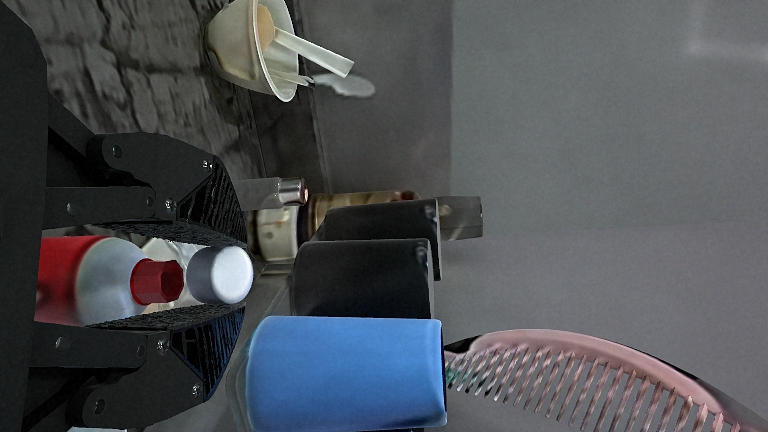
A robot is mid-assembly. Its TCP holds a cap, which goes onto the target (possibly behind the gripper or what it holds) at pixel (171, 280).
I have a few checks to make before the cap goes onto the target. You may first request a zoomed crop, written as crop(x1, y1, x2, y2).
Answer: crop(110, 190, 260, 340)
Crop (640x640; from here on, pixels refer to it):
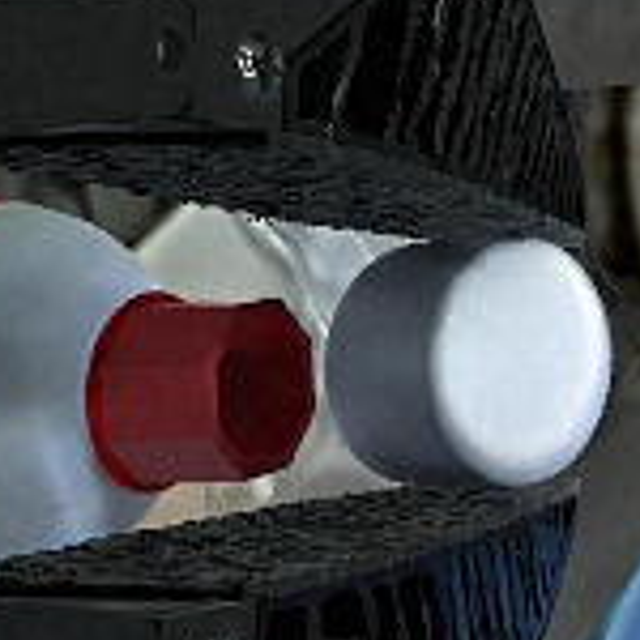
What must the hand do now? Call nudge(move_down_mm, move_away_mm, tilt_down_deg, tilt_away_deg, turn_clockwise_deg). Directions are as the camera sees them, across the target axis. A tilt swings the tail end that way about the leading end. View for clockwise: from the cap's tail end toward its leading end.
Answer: nudge(1.7, 0.0, -1, 17, 0)
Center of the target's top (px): (263, 387)
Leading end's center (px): (415, 363)
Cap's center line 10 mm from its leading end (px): (494, 361)
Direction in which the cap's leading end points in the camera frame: [-0.90, 0.07, 0.43]
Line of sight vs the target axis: 56 degrees
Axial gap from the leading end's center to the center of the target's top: 15.8 mm
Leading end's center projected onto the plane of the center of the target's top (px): (263, 369)
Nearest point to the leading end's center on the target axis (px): (415, 381)
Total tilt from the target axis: 17 degrees
